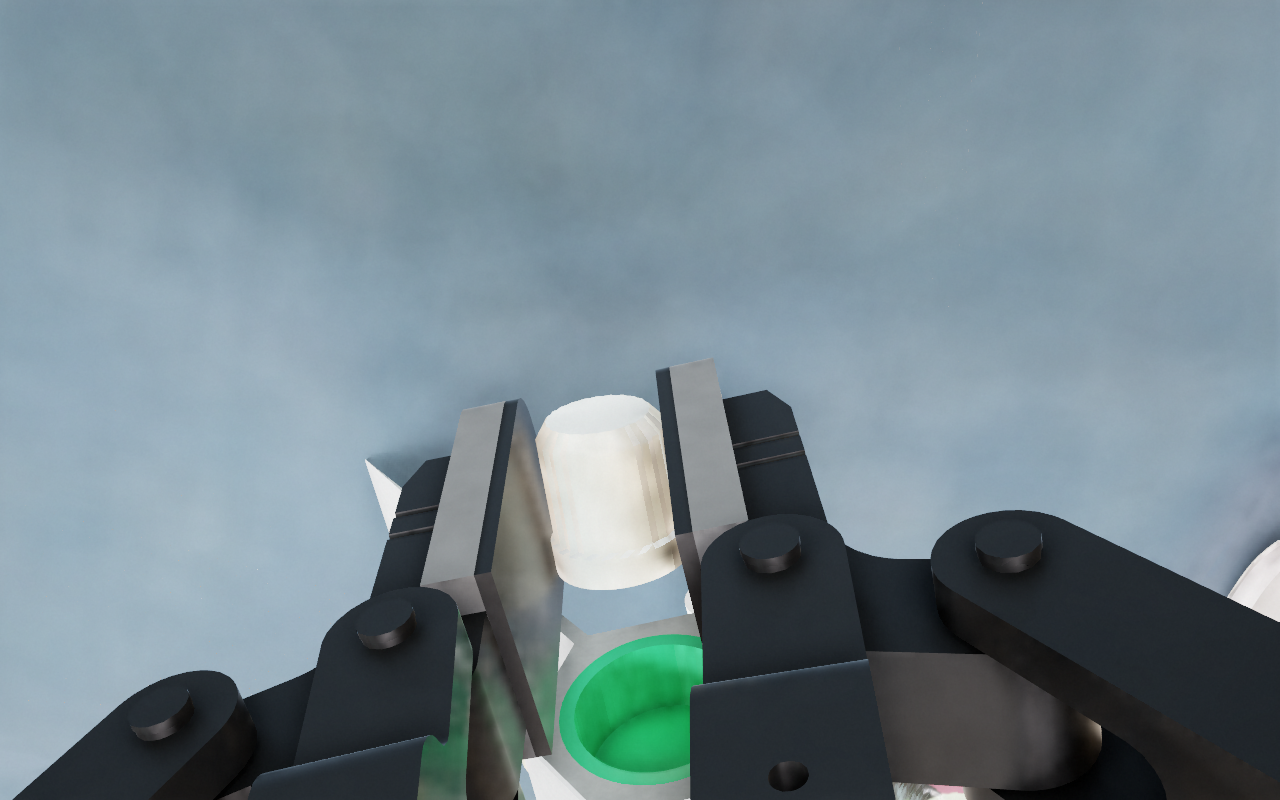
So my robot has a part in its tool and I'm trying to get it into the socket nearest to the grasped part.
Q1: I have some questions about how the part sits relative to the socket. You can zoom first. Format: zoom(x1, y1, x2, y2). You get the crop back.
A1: zoom(250, 160, 890, 800)
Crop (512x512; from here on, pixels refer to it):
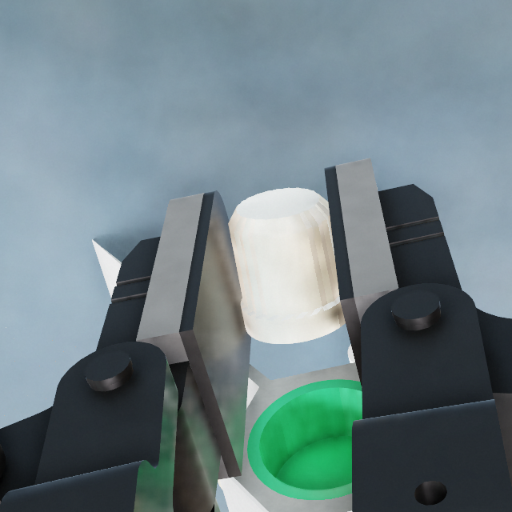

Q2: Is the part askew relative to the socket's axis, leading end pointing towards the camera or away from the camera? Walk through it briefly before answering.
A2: Leading end at (300, 316)
10 mm back along its center line: (288, 253)
If it were straight, that would be at (288, 261)
The difference has a component of 9.4 px away from the camera
At about 4.2 px/mm, that's 9.4 / 4.2 = 2.2 mm
Its tail end leans asin(2.2 / 10) = 13° that way, so its leading end points towards the camera
Final answer: towards

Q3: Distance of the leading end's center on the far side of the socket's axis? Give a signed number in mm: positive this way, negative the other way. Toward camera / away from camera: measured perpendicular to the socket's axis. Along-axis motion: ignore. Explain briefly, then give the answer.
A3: Leading end at (300, 316), socket at (327, 436)
Gap along the axis ≈ 17.0 mm
Pushed straight in, it lands at (318, 401)
Its miss has a component of 35.6 px away from the camera
Scale that way ≈ 4.82 px/mm
Offset = 35.6 / 4.82 = 7.4 mm
Final answer: 7.4

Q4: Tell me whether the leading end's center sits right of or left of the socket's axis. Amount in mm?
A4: 0.3 mm left
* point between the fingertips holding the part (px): (287, 259)
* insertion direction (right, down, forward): [0.15, 0.83, 0.54]
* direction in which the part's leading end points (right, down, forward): [0.17, 0.93, 0.34]
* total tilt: 13°
